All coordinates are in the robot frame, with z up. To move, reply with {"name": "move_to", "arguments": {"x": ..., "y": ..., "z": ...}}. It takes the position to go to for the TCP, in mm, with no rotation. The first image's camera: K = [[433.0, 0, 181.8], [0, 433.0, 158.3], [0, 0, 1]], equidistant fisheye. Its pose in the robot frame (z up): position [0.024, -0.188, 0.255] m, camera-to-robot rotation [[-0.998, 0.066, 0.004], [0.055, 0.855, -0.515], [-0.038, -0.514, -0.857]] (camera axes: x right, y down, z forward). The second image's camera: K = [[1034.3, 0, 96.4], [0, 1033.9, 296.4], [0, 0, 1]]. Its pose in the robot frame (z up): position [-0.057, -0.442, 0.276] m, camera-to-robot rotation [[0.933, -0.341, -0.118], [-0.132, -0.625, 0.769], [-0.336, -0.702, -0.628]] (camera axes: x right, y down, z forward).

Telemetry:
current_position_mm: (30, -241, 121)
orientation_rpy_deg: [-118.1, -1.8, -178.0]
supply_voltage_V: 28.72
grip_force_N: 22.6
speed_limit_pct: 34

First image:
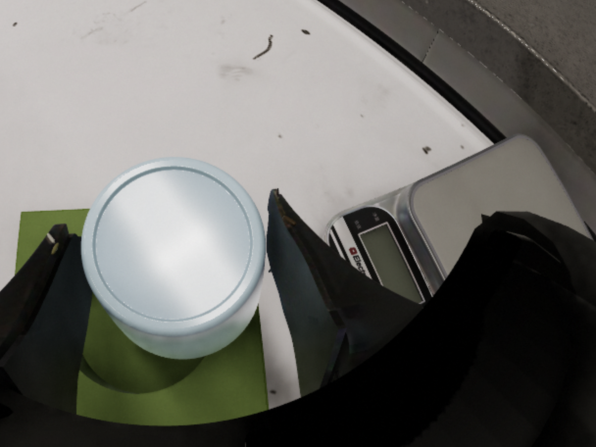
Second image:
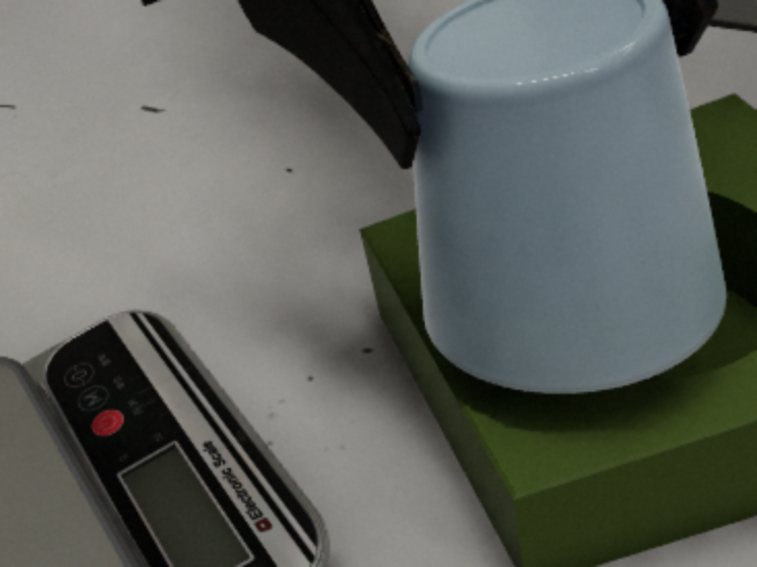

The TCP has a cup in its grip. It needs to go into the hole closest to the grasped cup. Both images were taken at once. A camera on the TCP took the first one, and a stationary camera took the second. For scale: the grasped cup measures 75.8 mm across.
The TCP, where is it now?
(30, -241, 121)

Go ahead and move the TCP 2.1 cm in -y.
{"name": "move_to", "arguments": {"x": 30, "y": -262, "z": 121}}

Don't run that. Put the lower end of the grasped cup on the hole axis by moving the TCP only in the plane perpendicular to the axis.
{"name": "move_to", "arguments": {"x": 54, "y": -229, "z": 121}}
